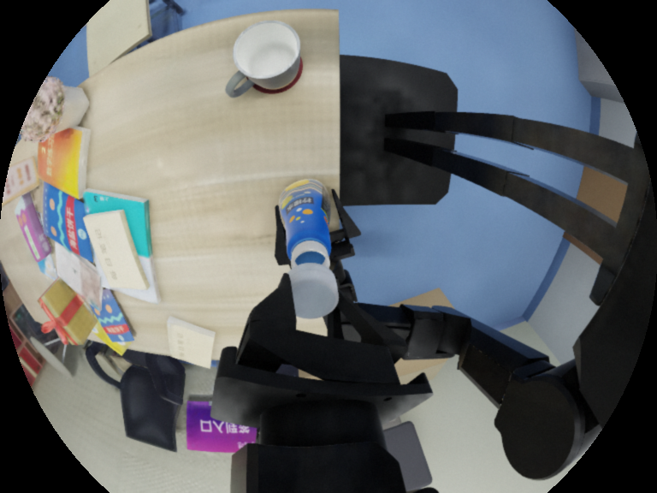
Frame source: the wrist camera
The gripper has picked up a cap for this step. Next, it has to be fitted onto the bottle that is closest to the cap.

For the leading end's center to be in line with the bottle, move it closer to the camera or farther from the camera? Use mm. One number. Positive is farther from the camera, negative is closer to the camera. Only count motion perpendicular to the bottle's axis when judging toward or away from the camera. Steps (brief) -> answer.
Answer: Leading end at (309, 283), bottle at (310, 265)
Gap along the axis ≈ 28.6 mm
Pushed straight on, it lands at (308, 263)
Its miss has a component of 2.2 px closer to the camera
Scale that way ≈ 0.93 px/mm
Offset = 2.2 / 0.93 = 2.4 mm
So: 2.4
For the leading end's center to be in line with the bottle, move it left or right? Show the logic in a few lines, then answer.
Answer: Leading end at (309, 283), bottle at (310, 265)
Gap along the axis ≈ 28.6 mm
Pushed straight on, it lands at (308, 263)
Its miss has a component of 2.4 px left
Scale that way ≈ 1.12 px/mm
Offset = 2.4 / 1.12 = 2.1 mm
So: right
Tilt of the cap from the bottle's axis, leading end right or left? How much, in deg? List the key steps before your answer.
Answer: Leading end at (309, 283)
20 mm back along its center line: (311, 301)
If it were straight, that would be at (311, 301)
The difference has a component of 0.5 px left
At about 1.39 px/mm, that's 0.5 / 1.39 = 0.4 mm
Its back end leans asin(0.4 / 20) = 1° that way, so its leading end points right
So: 1 degree right
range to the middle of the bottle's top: 20.4 cm
